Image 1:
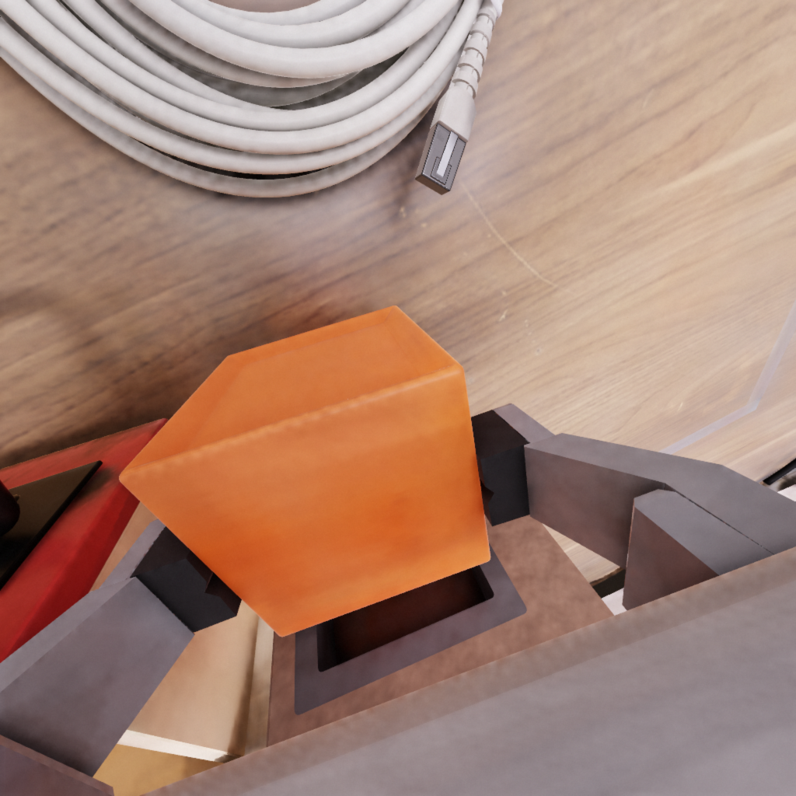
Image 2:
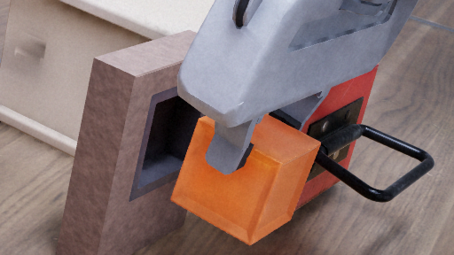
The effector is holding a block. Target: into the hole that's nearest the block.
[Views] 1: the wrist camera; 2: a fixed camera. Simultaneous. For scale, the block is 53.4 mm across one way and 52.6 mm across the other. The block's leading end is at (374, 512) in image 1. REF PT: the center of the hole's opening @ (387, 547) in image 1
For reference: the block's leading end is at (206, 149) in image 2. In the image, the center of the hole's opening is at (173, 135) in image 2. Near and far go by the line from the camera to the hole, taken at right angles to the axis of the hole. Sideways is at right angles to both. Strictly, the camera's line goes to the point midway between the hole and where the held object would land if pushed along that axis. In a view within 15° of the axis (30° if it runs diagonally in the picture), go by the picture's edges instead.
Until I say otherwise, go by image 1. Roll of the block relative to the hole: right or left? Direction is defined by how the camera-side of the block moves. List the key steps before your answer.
Across its leading end, its midline runs from (292, 540) to (453, 485)
Matched to the hole, that would run from (291, 545) to (451, 481)
So it's rolled about 3° left
So: left
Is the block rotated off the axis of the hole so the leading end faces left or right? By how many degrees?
right, 1°
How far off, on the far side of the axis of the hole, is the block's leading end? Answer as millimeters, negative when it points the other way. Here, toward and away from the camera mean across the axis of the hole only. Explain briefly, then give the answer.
Image 1: leading end at (374, 512), hole at (387, 547)
Image 2: leading end at (206, 149), hole at (173, 135)
Let g be the gap along the axis, d the offset away from image 1's camera, and s the offset to the right in image 1
s ≈ 0.1 mm
In image 1 it looks 10.8 mm out along the axis: 0.51 g + 0.86 d = 10.8
In image 2 it looks 20.5 mm out along the axis: 0.9 g + 0.24 d - 0.37 s = 20.5
Solving: g = 23.1 mm, d = -1.2 mm
So: -1.2
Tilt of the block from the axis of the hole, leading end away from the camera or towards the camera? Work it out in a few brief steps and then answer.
If it were straight, the block would be seen about 37° from end-on
It's seen about 42° from end-on
Its back end leans 42 - 37 = 5° away from the camera, so its leading end points towards the camera
So: towards
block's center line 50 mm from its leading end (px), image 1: (314, 374)
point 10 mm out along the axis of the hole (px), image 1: (381, 532)
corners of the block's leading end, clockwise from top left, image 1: (299, 481), (429, 438), (492, 562), (279, 640)
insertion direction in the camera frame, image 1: [0.19, 0.81, 0.56]
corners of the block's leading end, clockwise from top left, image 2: (198, 117), (242, 100), (214, 178), (169, 200)
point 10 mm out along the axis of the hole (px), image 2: (187, 142)
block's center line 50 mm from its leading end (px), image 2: (280, 189)
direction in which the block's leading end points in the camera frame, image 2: [-0.83, -0.44, 0.34]
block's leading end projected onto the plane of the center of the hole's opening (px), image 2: (173, 134)
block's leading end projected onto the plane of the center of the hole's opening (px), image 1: (389, 549)
